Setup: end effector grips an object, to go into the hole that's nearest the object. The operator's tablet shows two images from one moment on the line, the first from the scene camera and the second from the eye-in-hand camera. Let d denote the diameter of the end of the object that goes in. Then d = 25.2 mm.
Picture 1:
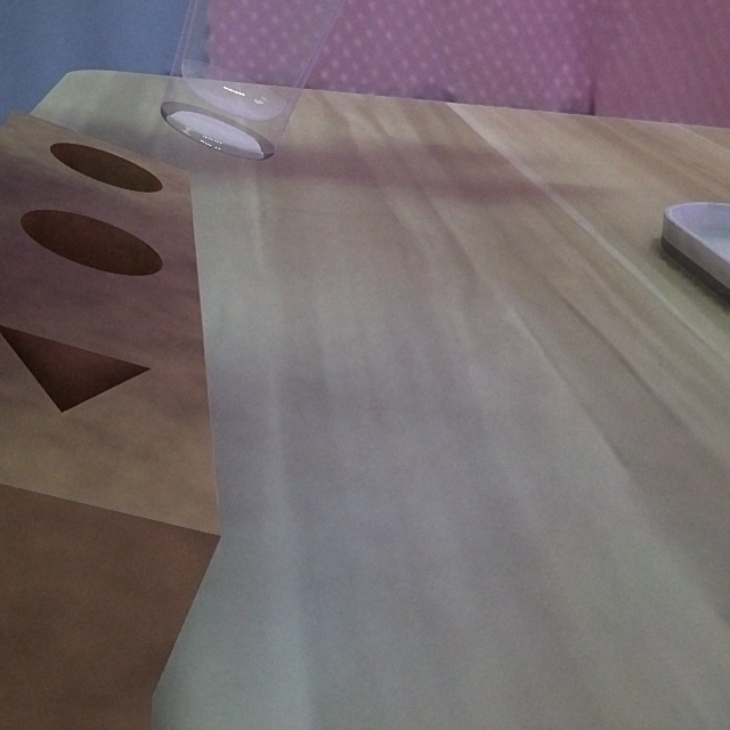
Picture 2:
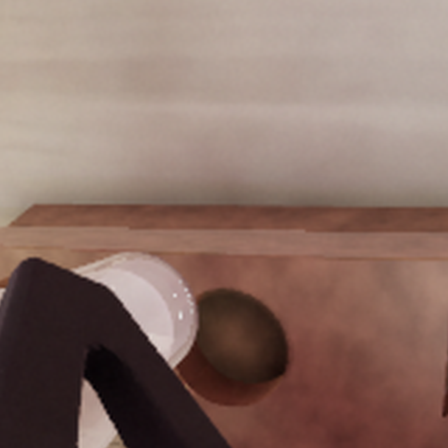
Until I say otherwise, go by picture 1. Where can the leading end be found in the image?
(215, 136)
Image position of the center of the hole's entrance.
(93, 241)
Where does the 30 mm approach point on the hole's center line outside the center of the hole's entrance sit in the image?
(140, 98)
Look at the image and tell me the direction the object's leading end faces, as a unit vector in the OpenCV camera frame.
[-0.39, 0.84, 0.37]
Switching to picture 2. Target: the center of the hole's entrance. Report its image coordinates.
(227, 349)
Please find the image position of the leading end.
(142, 311)
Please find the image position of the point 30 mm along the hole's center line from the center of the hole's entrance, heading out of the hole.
(173, 400)
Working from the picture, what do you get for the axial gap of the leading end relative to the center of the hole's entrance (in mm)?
26.7 mm
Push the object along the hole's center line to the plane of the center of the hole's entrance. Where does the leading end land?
(194, 277)
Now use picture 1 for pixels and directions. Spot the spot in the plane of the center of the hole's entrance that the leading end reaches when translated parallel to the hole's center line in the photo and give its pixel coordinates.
(172, 255)
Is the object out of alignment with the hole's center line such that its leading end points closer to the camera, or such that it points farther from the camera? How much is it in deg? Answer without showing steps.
Farther, 2°
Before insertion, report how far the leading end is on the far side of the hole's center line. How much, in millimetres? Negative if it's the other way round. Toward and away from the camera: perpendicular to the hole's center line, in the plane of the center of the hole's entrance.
8.7
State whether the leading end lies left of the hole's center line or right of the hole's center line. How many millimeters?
Right, 15.7 mm
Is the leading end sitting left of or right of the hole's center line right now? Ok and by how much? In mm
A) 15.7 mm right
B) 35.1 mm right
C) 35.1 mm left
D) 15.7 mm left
A
